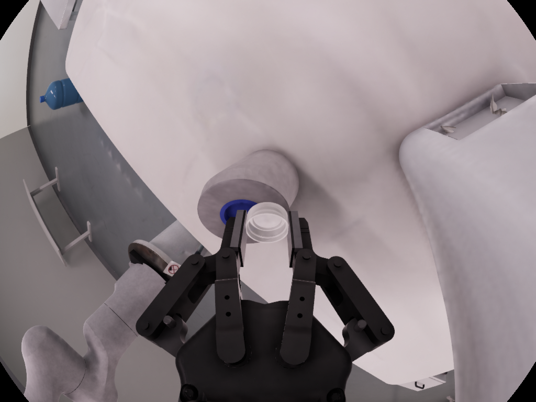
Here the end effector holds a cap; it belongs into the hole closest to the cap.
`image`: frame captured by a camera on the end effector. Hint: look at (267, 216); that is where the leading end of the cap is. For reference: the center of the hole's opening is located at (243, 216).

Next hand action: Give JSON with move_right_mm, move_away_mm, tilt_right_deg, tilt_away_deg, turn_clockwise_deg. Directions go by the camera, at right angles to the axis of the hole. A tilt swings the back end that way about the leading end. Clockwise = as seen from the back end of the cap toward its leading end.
{"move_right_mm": -19.5, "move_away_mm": 11.9, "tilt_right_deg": 1, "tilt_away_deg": 3, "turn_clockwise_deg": 0}

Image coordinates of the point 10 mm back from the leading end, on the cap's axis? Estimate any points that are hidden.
(267, 226)

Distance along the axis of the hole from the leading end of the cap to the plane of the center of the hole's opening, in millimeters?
9.9 mm

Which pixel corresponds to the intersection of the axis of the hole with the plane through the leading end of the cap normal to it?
(242, 225)

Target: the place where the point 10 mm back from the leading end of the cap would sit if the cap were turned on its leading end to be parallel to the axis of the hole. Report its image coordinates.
(267, 226)

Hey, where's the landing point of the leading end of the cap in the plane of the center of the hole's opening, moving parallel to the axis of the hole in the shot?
(267, 207)

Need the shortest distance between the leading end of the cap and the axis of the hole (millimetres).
22.8 mm
